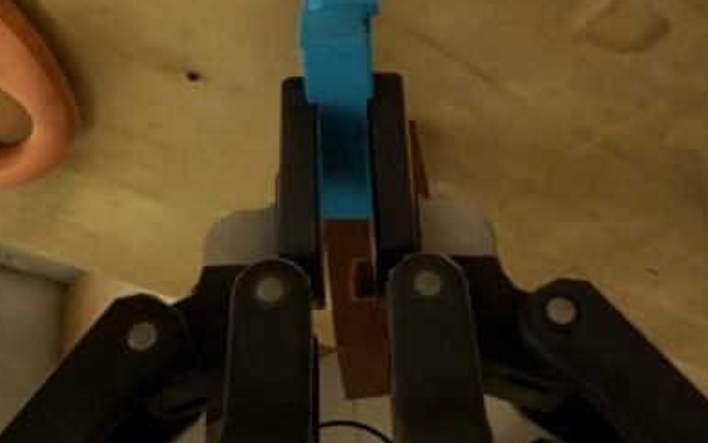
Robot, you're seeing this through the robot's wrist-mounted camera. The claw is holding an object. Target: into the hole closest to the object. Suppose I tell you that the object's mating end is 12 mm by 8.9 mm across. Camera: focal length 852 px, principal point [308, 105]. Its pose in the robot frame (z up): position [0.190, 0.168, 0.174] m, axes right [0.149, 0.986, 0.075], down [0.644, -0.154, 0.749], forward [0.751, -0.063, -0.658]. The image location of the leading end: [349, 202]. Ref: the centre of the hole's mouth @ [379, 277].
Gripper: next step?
Roll the object 6 deg counterclockwise, as seen from its rear end. Shift the object 5.0 mm right and 2.7 mm to the near side. Then guide it straight in.
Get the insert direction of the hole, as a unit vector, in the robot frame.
[1.00, -0.04, 0.00]
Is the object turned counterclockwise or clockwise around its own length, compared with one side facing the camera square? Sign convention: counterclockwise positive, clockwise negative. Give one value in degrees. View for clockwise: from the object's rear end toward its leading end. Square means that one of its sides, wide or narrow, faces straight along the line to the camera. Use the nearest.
-3
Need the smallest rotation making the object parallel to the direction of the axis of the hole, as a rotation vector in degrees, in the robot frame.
[0, 1, 2]
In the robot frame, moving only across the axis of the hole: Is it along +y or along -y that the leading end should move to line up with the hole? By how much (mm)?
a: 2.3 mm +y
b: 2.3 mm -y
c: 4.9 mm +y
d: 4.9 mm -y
c
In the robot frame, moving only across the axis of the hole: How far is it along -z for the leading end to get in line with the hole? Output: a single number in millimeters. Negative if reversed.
-2.8
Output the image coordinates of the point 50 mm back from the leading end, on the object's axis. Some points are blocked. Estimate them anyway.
[335, 27]
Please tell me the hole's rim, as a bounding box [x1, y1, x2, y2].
[353, 256, 408, 297]
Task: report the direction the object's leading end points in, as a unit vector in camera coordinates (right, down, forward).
[0.08, 0.67, 0.74]
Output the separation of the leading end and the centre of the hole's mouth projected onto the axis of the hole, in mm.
27.6 mm
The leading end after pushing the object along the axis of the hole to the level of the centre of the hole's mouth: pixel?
[357, 269]
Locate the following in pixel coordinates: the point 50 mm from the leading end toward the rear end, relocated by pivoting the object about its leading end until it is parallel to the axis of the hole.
[327, 33]
